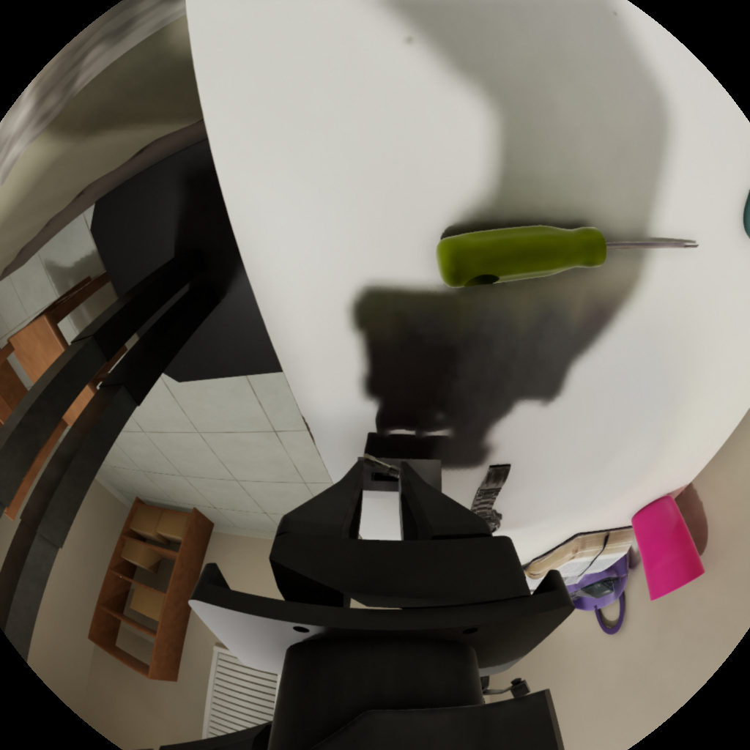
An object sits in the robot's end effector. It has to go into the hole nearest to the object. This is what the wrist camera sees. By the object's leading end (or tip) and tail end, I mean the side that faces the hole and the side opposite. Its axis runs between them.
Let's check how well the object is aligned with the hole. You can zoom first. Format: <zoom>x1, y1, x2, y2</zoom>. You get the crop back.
<zoom>320, 430, 430, 540</zoom>
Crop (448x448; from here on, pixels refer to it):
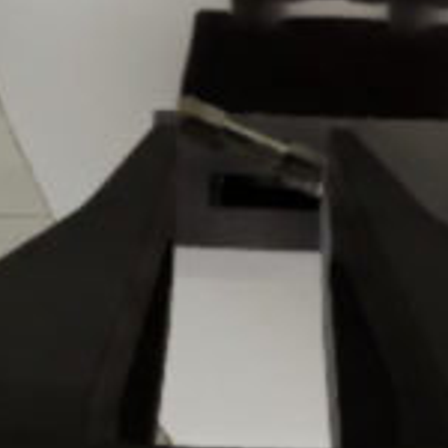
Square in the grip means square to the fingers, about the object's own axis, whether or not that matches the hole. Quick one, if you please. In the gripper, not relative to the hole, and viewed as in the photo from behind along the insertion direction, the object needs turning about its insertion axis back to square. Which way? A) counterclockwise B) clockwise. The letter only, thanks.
A
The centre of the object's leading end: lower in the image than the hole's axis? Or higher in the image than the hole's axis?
higher
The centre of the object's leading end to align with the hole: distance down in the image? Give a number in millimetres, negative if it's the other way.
3.5
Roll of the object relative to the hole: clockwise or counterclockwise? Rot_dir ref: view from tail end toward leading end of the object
clockwise
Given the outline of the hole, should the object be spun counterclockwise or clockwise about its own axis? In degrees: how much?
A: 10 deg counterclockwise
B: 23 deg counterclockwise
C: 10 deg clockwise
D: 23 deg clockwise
B
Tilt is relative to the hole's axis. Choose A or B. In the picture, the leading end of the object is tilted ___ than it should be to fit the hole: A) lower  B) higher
A
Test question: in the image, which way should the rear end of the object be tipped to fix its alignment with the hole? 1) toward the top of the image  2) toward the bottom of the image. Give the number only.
2
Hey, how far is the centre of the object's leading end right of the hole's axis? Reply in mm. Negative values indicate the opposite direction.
-6.8
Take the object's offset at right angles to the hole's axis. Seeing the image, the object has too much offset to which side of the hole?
The left
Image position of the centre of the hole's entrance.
(301, 193)
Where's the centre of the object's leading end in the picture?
(252, 162)
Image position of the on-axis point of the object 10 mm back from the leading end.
(256, 135)
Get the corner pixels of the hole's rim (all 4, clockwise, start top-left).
(222, 175), (380, 181), (380, 210), (220, 205)
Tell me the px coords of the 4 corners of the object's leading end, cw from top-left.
(186, 123), (327, 184), (319, 201), (177, 139)
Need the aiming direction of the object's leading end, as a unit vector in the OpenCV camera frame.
[-0.03, 0.61, 0.79]
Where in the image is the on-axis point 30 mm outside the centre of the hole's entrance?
(324, 137)
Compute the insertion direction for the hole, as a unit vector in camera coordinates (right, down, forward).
[-0.03, 0.52, 0.86]
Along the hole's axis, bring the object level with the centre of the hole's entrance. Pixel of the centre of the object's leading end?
(250, 168)
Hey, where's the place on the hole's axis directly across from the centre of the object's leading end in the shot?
(303, 187)
